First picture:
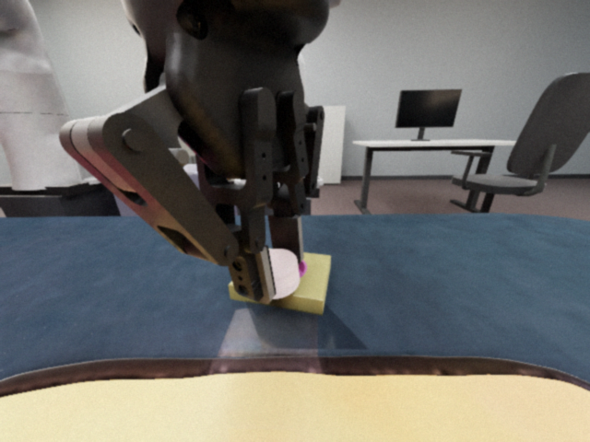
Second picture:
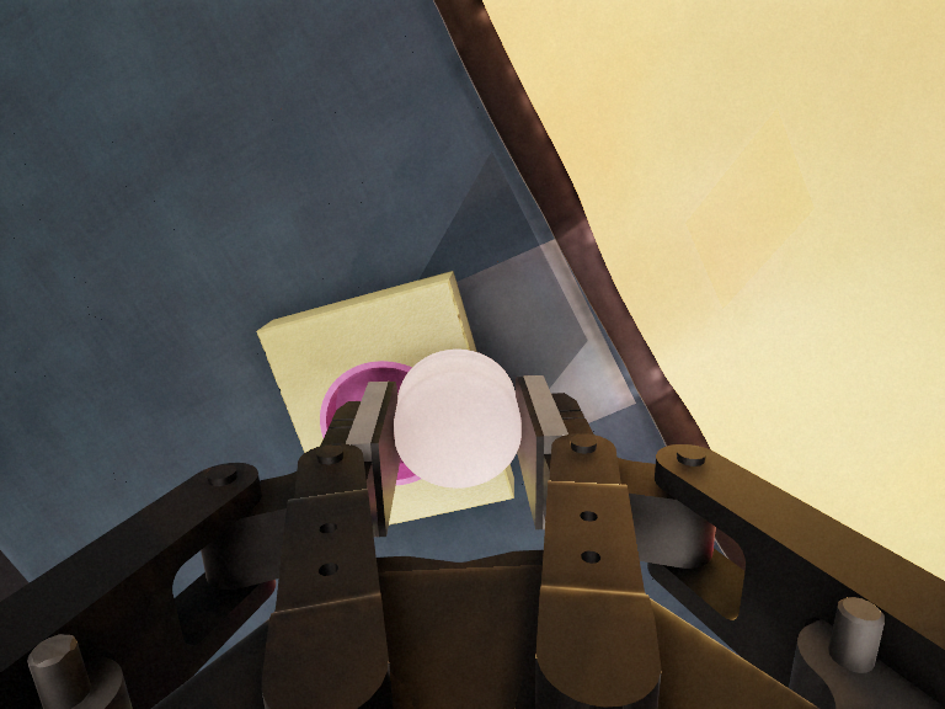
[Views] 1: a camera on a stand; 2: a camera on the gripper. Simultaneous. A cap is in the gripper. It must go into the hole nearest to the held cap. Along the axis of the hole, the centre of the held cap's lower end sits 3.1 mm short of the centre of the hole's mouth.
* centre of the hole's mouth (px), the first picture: (282, 267)
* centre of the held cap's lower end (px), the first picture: (276, 281)
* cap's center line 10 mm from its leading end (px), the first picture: (274, 269)
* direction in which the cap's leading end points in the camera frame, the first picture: [0.10, 0.89, 0.44]
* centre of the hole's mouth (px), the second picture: (386, 425)
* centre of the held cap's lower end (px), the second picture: (457, 405)
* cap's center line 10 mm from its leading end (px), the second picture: (457, 421)
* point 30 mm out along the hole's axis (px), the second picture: (361, 478)
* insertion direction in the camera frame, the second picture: [0.06, -0.30, 0.95]
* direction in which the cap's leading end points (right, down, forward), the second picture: [-0.04, -0.34, 0.94]
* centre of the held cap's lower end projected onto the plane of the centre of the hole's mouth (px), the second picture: (458, 400)
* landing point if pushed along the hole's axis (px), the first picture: (276, 285)

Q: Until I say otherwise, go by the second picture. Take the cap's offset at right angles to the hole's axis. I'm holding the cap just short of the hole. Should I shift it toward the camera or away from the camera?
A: I should shift it away from the camera.

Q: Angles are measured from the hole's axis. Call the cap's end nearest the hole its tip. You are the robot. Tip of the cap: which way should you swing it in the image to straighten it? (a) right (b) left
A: a

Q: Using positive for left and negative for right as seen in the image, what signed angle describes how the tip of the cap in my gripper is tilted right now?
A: 6°

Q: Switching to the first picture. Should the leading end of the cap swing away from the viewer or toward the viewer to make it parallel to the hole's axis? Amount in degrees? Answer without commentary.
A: toward, 3°

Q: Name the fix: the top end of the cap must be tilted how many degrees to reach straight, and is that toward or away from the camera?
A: 3 degrees away from the camera
